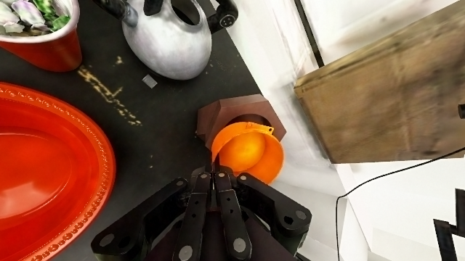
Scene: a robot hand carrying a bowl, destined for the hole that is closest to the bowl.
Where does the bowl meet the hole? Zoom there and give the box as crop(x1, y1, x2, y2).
crop(180, 50, 300, 170)
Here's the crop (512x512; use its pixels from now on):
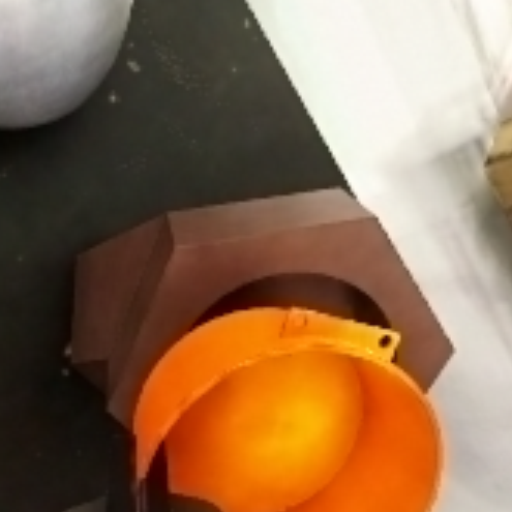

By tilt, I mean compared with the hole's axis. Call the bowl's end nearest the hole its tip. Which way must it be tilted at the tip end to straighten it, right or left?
right

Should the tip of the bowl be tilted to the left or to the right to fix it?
The tip should be tilted to the right.

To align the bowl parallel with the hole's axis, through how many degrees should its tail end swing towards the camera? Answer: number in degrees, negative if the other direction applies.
-6

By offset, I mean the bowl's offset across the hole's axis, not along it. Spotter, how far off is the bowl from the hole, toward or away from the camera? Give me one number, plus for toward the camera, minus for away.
+8.9 mm

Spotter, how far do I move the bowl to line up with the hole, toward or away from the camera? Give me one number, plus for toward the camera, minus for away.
-8.9 mm
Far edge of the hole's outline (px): [315, 460]
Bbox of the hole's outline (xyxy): [171, 272, 396, 469]
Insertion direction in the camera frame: [-0.15, -0.48, 0.86]
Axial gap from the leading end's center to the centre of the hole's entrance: 26.6 mm
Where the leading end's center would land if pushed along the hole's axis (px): [239, 377]
